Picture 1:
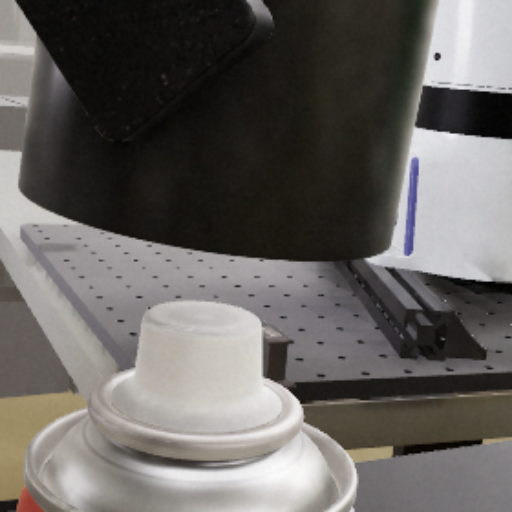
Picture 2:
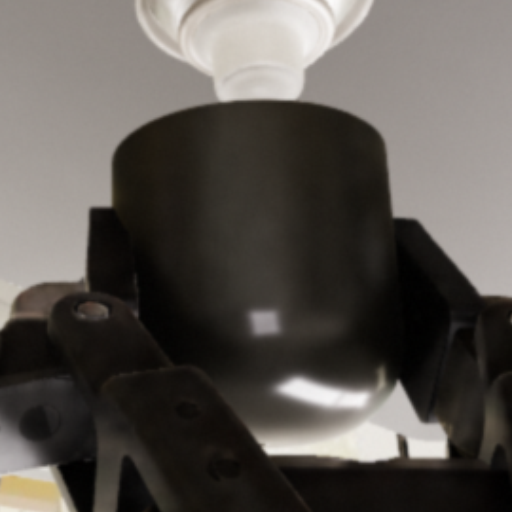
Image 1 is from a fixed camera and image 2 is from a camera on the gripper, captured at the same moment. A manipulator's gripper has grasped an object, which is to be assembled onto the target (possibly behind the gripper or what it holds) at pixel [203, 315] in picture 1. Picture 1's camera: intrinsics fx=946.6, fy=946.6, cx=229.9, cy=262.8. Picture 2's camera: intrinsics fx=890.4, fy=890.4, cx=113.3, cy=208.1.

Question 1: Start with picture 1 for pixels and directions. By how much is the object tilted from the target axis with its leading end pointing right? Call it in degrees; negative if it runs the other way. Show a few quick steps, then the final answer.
Leading end at (206, 209)
10 mm back along its center line: (217, 139)
If it were straight, that would be at (211, 138)
The difference has a component of 6.1 px right
At about 7.26 px/mm, that's 6.1 / 7.26 = 0.8 mm
Its tail end leans asin(0.8 / 10) = 5° that way, so its leading end points left
=> -5
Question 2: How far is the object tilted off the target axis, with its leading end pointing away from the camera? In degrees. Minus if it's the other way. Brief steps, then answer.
If it were straight, the object would be seen about 80° from end-on
It's seen about 79° from end-on
Its tail end leans 80 - 79 = 1° toward the camera, so its leading end points away from the camera
=> 1
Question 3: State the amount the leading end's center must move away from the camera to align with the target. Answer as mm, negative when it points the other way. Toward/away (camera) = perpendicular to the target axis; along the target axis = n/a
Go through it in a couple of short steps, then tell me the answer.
Picture 1: leading end at (206, 209), target at (203, 315)
Picture 2: leading end at (246, 163), target at (259, 91)
Let g be the gap along the axis, d the offset away from picture 1's camera, and s the offset to the right in picture 1
s ≈ -0.6 mm
In picture 1 it looks 14.7 mm out along the axis: 0.96 g + 0.27 d = 14.7
In picture 2 it looks -3.5 mm across the axis (right is positive): 0.99 d + 0.1 s = -3.5
Solving: g = 16.3 mm, d = -3.5 mm
=> 3.5
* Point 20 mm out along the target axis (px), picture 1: (213, 180)
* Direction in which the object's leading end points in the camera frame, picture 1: [-0.16, 0.96, 0.24]
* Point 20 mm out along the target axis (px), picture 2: (265, 179)
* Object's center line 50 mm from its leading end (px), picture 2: (258, 426)
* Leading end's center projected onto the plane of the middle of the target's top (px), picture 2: (242, 92)
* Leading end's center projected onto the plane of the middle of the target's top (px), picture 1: (198, 321)
